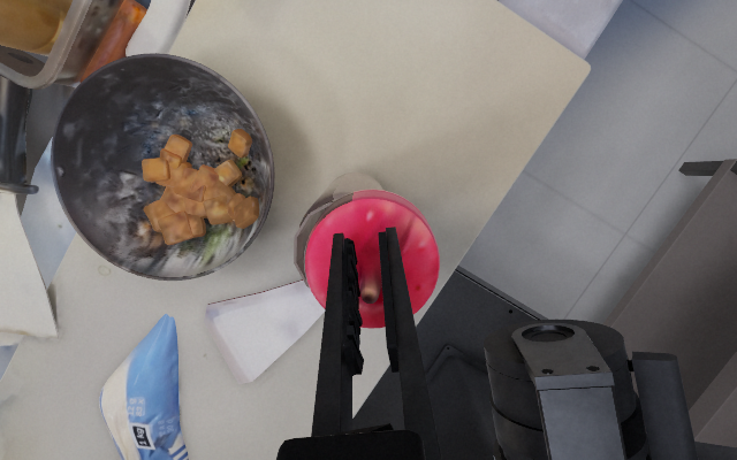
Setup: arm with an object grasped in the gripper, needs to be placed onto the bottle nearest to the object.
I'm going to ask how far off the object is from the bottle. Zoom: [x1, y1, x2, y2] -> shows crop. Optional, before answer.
[270, 90, 520, 340]
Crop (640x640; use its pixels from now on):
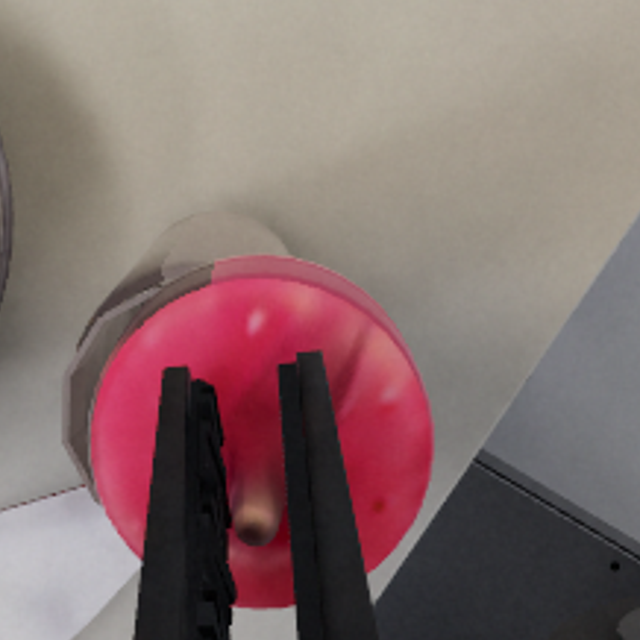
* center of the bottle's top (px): (192,415)
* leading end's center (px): (261,415)
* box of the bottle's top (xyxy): [61, 284, 324, 542]
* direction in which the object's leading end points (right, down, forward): [0.04, -0.16, 0.99]

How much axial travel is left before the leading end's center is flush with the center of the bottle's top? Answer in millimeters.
Hard to tell when looking along the axis: about 0 to 20 mm. A side view would settle it.
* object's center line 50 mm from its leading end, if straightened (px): (258,492)

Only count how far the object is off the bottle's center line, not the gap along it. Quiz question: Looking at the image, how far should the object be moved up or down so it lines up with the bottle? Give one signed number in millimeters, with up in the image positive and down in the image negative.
-3.1 mm

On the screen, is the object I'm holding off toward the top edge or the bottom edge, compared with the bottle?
top

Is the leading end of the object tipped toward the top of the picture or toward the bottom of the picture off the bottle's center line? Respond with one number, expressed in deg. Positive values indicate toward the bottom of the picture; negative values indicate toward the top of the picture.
0

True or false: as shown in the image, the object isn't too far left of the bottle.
True

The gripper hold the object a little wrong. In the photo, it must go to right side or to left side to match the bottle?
Left side

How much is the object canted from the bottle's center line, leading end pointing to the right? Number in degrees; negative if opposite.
1
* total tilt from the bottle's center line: 2°
